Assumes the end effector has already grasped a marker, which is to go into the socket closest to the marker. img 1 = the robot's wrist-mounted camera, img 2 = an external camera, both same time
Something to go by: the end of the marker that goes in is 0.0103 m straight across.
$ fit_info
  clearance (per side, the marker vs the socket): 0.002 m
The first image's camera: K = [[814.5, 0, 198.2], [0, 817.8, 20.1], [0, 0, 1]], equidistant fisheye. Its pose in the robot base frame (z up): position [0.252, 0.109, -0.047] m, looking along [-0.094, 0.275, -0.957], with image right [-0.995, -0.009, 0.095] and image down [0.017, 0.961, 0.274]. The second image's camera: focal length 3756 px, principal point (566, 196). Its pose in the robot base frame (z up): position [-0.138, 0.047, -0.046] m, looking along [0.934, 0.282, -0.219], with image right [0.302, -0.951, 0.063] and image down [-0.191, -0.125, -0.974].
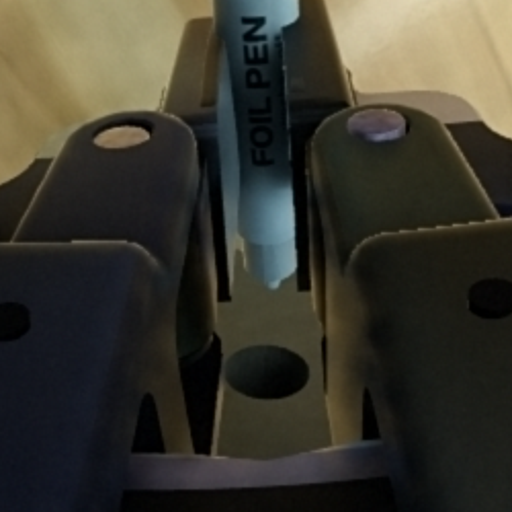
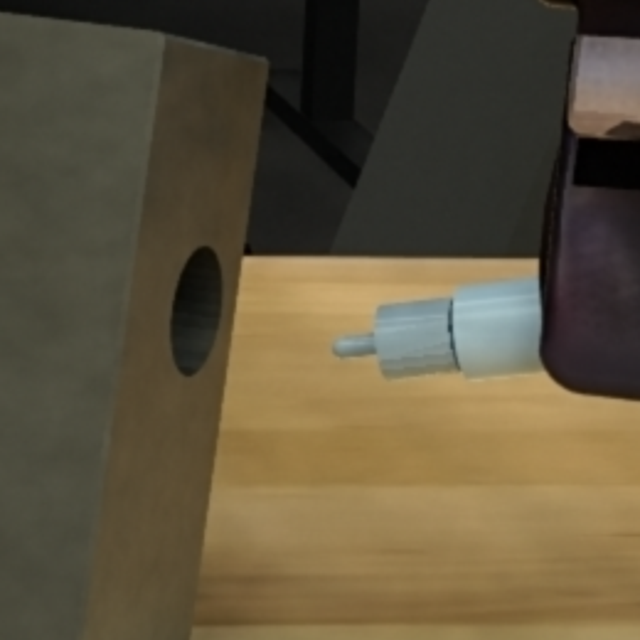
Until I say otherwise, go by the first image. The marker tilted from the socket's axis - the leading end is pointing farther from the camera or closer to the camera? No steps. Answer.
farther
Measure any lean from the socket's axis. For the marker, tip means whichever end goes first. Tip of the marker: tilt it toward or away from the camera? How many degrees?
Toward, 14°
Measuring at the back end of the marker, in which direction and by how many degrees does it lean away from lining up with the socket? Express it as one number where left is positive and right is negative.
+4°
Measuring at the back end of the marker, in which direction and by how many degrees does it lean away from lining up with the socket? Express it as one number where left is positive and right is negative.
+4°
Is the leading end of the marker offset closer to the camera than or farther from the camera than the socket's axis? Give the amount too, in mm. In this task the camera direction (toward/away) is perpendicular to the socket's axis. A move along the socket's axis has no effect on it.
2.0 mm farther
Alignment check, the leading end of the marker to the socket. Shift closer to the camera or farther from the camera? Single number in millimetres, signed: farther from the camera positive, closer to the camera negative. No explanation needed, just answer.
-2.0
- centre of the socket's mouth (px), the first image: (266, 371)
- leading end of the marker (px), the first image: (272, 286)
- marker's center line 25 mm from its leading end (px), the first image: (265, 167)
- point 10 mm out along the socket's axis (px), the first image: (269, 324)
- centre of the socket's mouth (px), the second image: (196, 311)
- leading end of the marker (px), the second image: (332, 349)
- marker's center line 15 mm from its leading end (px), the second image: (466, 333)
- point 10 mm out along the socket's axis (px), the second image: (282, 323)
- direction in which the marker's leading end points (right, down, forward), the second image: [-0.97, 0.12, 0.20]
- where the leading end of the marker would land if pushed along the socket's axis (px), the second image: (194, 329)
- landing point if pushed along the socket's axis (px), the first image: (267, 363)
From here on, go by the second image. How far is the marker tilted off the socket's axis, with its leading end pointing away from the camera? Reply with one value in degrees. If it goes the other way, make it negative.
-4
